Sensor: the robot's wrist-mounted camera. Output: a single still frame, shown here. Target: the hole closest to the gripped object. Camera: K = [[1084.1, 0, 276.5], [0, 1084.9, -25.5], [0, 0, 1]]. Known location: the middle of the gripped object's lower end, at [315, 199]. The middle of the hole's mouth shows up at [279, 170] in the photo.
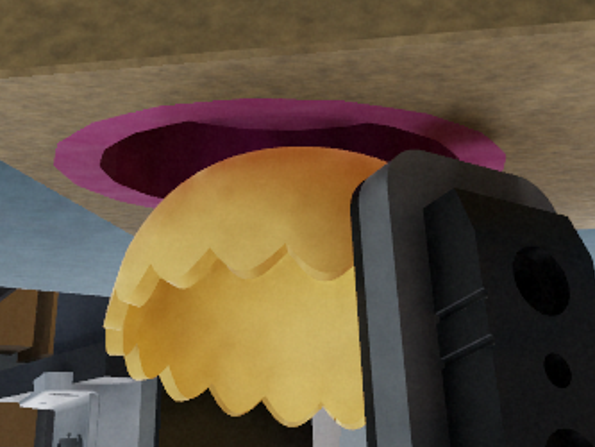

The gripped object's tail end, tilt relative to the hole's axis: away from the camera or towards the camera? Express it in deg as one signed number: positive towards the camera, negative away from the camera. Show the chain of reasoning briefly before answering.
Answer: If it were straight, the gripped object would be seen about 76° from end-on
It's seen about 61° from end-on
Its tail end leans 76 - 61 = 15° towards the camera, so its leading end points away from the camera
Answer: 15
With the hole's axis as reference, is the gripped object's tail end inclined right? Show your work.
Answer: Leading end at [315, 199]
20 mm back along its center line: [305, 356]
If it were straight, that would be at [316, 368]
The difference has a component of 11.6 px left
At about 8.66 px/mm, that's 11.6 / 8.66 = 1.3 mm
Its tail end leans asin(1.3 / 20) = 4° that way, so its leading end points right
Answer: No
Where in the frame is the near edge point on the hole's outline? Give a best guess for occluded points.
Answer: [276, 114]
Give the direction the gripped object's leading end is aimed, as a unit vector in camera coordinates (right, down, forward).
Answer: [0.08, -0.76, 0.65]
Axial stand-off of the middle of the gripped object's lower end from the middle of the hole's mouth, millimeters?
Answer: 3.7 mm
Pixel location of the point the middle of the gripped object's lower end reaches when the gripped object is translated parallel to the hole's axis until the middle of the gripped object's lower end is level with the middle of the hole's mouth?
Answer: [315, 170]
